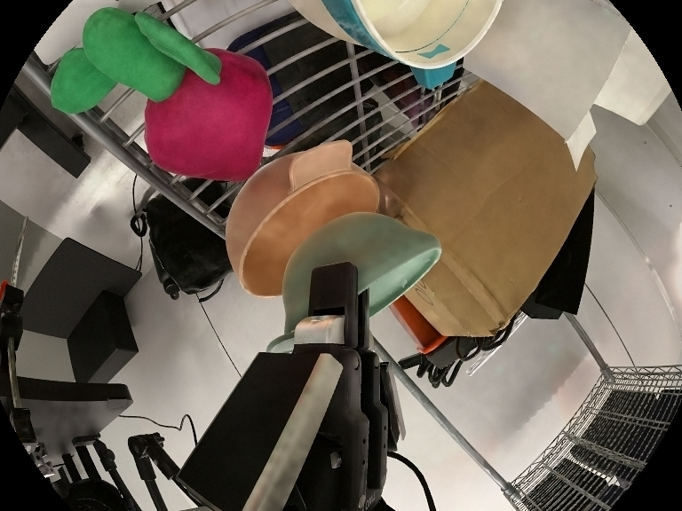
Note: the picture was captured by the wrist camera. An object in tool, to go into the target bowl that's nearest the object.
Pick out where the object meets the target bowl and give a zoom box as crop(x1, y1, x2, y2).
crop(210, 90, 460, 340)
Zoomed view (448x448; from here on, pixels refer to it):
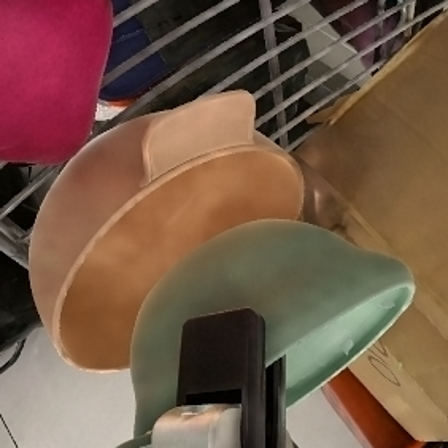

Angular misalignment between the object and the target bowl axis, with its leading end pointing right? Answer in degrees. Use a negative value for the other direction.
6

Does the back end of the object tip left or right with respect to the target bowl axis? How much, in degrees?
left, 6 degrees

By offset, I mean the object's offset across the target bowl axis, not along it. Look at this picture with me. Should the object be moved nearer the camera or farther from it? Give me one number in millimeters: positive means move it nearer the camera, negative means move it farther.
+11 mm
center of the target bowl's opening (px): (192, 274)
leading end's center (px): (219, 285)
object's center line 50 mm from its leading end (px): (289, 385)
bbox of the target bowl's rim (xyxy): [59, 152, 300, 368]
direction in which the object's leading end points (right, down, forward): [-0.54, -0.76, 0.36]
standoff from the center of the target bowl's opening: 7 mm
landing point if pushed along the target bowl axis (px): (209, 274)
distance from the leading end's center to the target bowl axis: 13 mm
